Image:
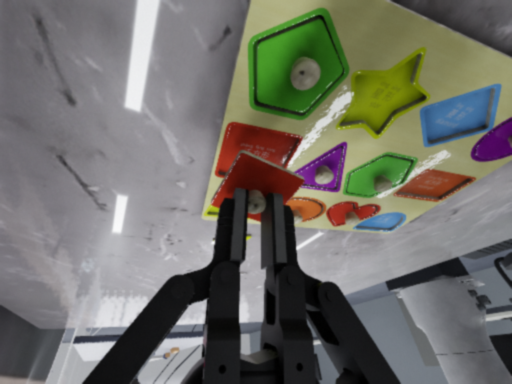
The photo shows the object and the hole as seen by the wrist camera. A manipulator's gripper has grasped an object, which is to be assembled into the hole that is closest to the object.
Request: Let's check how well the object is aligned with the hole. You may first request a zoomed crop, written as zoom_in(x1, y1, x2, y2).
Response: zoom_in(170, 90, 330, 250)
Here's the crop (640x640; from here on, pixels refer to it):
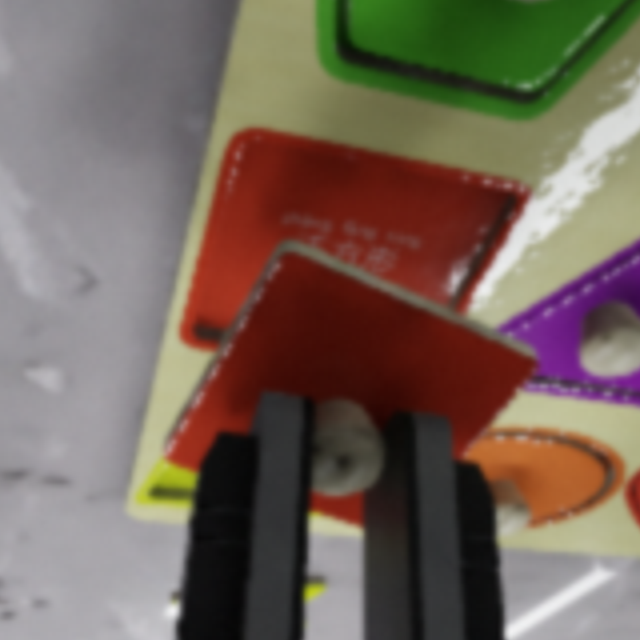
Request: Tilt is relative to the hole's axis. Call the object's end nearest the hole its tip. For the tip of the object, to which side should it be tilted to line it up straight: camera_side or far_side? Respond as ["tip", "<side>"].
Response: ["tip", "camera_side"]
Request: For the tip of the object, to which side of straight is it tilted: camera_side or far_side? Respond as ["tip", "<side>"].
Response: ["tip", "far_side"]
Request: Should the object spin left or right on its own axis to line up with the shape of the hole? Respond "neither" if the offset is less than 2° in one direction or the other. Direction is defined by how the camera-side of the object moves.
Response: Left
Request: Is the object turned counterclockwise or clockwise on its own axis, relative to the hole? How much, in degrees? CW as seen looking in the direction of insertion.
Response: 13° clockwise
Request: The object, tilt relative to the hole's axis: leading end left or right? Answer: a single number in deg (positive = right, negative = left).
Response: 0
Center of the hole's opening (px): [345, 272]
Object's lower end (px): [344, 398]
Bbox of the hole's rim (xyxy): [189, 136, 524, 371]
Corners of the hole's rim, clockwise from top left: [243, 136], [524, 194], [420, 371], [189, 339]
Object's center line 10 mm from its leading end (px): [349, 444]
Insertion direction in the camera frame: [-0.09, -0.80, 0.59]
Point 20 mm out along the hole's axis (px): [357, 365]
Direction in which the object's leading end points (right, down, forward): [-0.06, -0.65, 0.76]
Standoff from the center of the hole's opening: 26.4 mm
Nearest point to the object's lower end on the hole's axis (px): [361, 398]
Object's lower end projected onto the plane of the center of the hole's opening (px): [331, 272]
